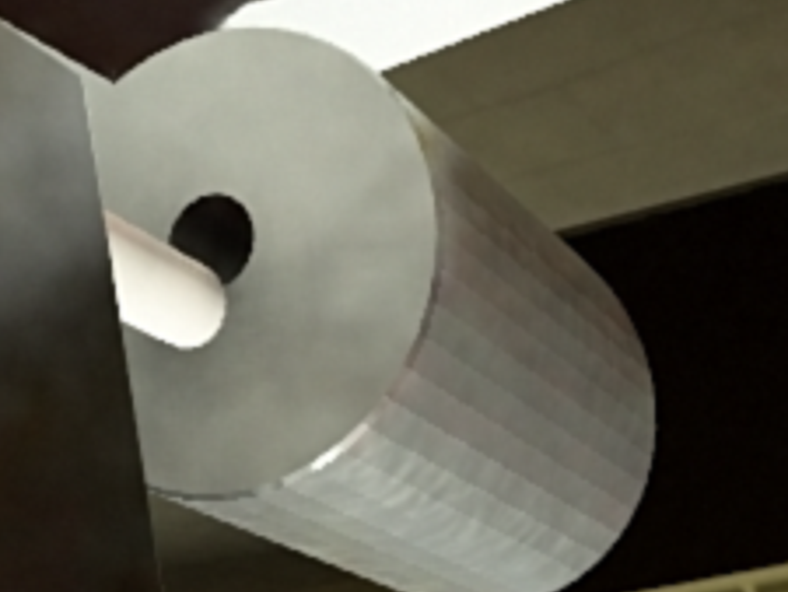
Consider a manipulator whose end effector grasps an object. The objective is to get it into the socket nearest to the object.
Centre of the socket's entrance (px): [210, 241]
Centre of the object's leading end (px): [191, 306]
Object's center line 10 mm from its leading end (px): [127, 273]
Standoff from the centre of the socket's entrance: 5.7 mm
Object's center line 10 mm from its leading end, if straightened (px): [125, 269]
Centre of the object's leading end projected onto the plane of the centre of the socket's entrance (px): [225, 326]
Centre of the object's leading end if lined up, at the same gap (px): [177, 220]

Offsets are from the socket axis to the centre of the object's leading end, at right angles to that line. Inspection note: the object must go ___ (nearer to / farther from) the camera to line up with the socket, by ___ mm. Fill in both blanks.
Farther from, 5.3 mm

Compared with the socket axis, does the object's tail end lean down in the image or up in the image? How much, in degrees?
Down, 1°

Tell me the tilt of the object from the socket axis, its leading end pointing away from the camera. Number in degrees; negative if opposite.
2
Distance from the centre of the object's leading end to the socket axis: 7.6 mm
